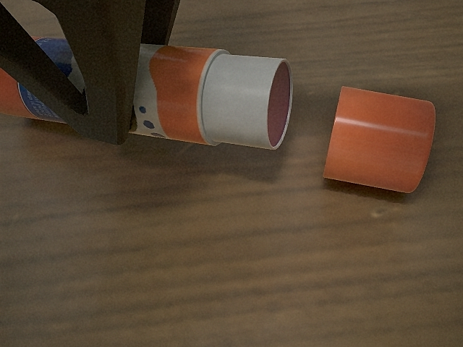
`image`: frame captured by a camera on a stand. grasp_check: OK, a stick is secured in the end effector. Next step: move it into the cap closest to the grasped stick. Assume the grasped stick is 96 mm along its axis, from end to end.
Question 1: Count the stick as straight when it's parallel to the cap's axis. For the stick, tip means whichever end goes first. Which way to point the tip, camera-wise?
Away from the camera.
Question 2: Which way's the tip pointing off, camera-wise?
Toward the camera.
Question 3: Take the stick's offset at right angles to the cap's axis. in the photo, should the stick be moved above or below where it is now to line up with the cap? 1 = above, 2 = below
2
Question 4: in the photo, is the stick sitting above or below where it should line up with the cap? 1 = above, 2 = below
1
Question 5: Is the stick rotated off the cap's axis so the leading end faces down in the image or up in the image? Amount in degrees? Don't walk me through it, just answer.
Up, 3 degrees
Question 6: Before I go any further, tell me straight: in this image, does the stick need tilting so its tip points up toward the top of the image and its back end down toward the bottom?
No
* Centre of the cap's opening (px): (332, 132)
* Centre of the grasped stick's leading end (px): (280, 105)
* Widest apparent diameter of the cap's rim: 86 px
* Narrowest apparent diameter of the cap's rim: 1 px
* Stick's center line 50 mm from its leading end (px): (123, 87)
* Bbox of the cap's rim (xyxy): [323, 89, 341, 174]
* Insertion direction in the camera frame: [0.96, 0.20, -0.21]
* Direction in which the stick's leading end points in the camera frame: [0.93, 0.16, -0.34]
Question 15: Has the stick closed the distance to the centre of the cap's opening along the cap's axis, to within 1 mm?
No
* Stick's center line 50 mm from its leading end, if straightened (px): (113, 76)
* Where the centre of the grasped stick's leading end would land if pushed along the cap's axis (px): (335, 114)
